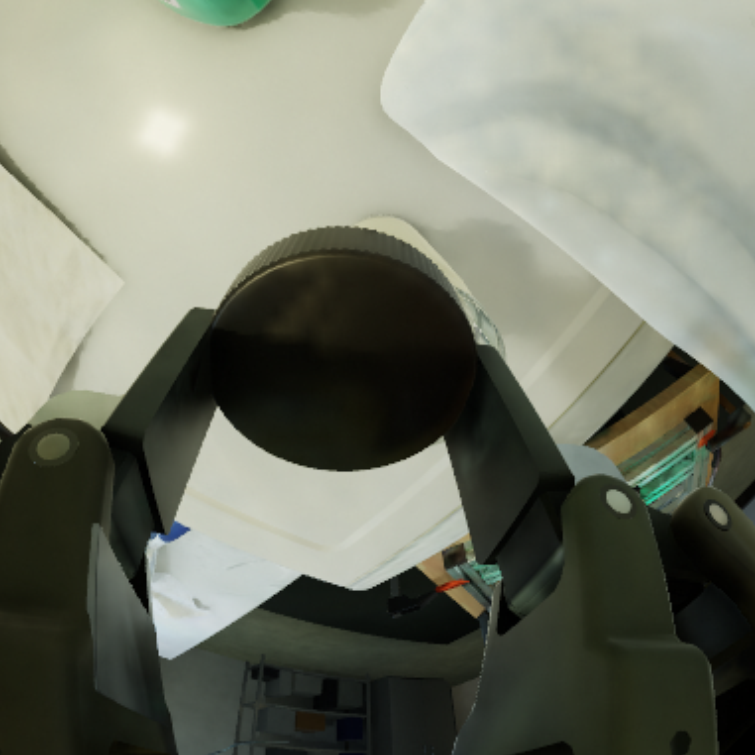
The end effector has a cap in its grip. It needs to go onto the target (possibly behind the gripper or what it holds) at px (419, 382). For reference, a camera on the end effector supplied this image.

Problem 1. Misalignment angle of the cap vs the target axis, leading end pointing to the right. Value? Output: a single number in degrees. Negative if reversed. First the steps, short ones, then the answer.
Leading end at [341, 346]
10 mm back along its center line: [339, 375]
If it were straight, that would be at [341, 371]
The difference has a component of 2.9 px to the left
At about 5.38 px/mm, that's 2.9 / 5.38 = 0.5 mm
Its back end leans asin(0.5 / 10) = 3° that way, so its leading end points to the right
So: 3
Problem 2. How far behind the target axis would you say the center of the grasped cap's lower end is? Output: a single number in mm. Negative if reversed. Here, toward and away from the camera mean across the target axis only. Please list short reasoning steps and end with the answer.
Leading end at [341, 346], target at [419, 382]
Gap along the axis ≈ 6.8 mm
Pushed straight on, it lands at [341, 331]
Its miss has a component of 64.3 px toward the viewer
Scale that way ≈ 3.75 px/mm
Offset = 64.3 / 3.75 = 17.1 mm
So: -17.1
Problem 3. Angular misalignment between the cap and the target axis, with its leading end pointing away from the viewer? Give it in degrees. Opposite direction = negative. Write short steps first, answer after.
Leading end at [341, 346]
10 mm back along its center line: [339, 375]
If it were straight, that would be at [341, 371]
The difference has a component of 4.0 px away from the viewer
At about 4.63 px/mm, that's 4.0 / 4.63 = 0.9 mm
Its back end leans asin(0.9 / 10) = 5° that way, so its leading end points toward the viewer
So: -5
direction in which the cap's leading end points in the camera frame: [0.05, -0.52, 0.85]
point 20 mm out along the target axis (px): [436, 436]
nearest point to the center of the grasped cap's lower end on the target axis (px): [424, 398]
